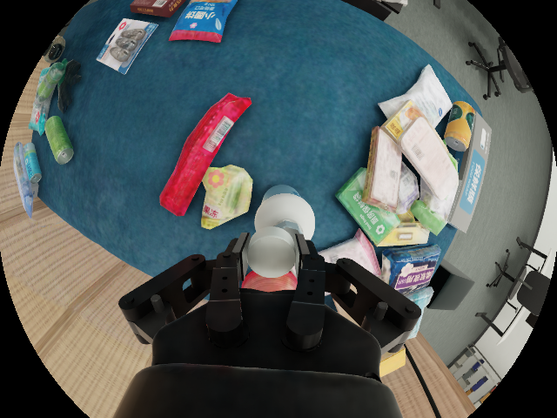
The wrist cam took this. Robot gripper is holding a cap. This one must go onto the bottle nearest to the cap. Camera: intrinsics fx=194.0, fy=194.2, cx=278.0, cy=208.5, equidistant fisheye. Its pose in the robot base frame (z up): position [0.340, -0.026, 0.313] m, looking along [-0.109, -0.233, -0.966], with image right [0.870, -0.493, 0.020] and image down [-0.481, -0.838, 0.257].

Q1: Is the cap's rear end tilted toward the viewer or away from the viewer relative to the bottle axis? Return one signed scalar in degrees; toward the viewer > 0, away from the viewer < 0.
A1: -1
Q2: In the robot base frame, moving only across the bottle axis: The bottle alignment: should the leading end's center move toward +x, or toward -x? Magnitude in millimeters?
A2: 10.5 mm +x
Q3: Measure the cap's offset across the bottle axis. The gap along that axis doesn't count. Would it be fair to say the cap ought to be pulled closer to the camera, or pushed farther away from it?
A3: pushed
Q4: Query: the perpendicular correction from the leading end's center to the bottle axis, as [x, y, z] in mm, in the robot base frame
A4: [10.5, -9.9, 0.0]
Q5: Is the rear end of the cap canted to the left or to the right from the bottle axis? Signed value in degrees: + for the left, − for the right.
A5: 0
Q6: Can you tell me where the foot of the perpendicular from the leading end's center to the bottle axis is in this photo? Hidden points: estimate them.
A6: (289, 251)
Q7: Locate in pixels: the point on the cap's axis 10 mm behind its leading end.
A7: (271, 253)
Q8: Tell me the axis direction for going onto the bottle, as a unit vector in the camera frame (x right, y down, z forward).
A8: [-0.02, -0.26, 0.97]
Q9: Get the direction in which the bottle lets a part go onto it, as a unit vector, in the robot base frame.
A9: [0.00, 0.00, -1.00]
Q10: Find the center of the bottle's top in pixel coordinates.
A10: (287, 241)
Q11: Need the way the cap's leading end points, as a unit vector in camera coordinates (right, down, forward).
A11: [-0.02, -0.28, 0.96]
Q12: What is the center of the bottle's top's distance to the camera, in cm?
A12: 17.3 cm
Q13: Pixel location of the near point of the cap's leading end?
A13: (269, 226)
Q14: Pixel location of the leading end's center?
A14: (271, 247)
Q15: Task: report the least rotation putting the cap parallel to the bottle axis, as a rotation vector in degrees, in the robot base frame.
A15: [-1, 1, 0]
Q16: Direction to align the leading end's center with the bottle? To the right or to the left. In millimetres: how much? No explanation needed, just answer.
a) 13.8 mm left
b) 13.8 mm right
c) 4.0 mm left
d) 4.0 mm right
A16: b
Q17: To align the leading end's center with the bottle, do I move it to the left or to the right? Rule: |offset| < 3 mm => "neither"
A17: Right
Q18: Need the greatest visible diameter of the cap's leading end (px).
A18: 45
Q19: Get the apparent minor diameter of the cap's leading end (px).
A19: 40
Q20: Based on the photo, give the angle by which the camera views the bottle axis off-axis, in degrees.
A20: 25
